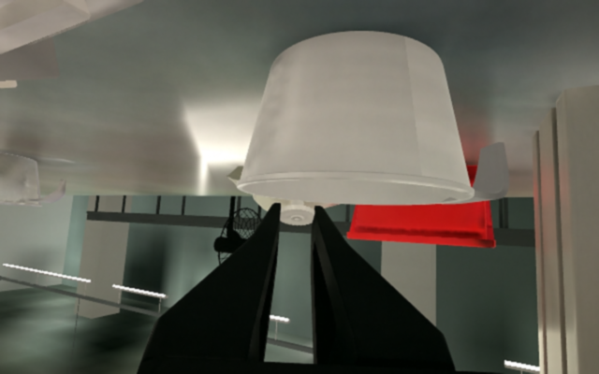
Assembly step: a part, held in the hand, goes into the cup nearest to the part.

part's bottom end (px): (297, 202)
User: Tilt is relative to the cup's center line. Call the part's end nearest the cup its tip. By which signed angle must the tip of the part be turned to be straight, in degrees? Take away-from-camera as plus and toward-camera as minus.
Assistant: -23°
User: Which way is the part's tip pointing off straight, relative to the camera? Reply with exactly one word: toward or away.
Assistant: away
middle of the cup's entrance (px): (349, 195)
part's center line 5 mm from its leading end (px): (297, 213)
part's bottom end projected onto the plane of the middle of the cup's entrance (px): (298, 193)
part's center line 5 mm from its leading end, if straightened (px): (296, 214)
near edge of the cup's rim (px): (361, 180)
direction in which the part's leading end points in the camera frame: [0.04, -0.86, 0.50]
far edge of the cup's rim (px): (342, 203)
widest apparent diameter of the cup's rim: 224 px
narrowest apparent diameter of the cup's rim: 24 px
